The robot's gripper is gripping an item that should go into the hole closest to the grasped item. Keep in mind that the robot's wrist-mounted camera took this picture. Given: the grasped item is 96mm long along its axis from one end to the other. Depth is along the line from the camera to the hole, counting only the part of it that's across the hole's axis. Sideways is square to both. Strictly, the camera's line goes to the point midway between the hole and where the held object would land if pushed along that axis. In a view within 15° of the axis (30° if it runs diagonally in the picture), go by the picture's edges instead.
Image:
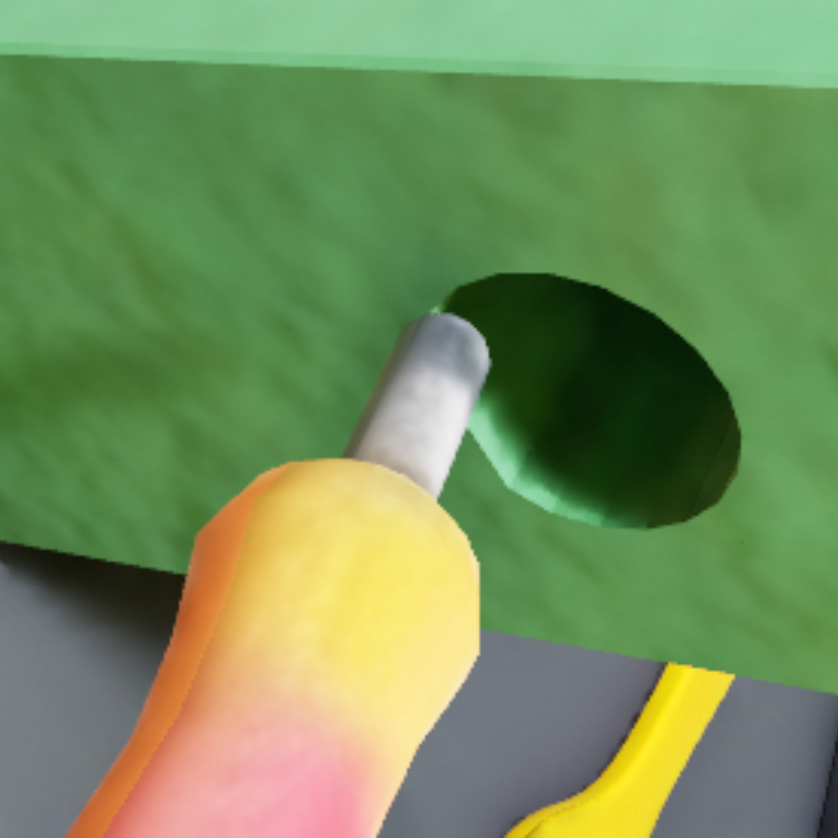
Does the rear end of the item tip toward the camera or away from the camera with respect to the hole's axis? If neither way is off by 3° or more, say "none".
toward
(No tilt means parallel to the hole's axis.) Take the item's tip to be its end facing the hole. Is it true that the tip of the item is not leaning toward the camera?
Yes
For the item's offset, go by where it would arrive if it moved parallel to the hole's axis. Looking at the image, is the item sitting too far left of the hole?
Yes
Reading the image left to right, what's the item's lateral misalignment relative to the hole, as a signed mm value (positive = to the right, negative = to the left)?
-9.1 mm
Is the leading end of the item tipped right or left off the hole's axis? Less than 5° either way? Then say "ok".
left
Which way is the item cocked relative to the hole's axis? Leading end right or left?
left
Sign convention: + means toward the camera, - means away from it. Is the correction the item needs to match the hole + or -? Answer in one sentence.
The correction is -.
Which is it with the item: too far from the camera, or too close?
Too close to the camera, 2.3 mm.
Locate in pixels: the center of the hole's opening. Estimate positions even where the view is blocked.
(575, 407)
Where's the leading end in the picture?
(446, 345)
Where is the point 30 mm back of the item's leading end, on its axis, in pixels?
(286, 711)
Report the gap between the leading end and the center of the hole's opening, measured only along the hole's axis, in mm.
3.1 mm
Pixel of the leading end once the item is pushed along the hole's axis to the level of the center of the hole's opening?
(466, 315)
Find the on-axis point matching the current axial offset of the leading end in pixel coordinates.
(557, 439)
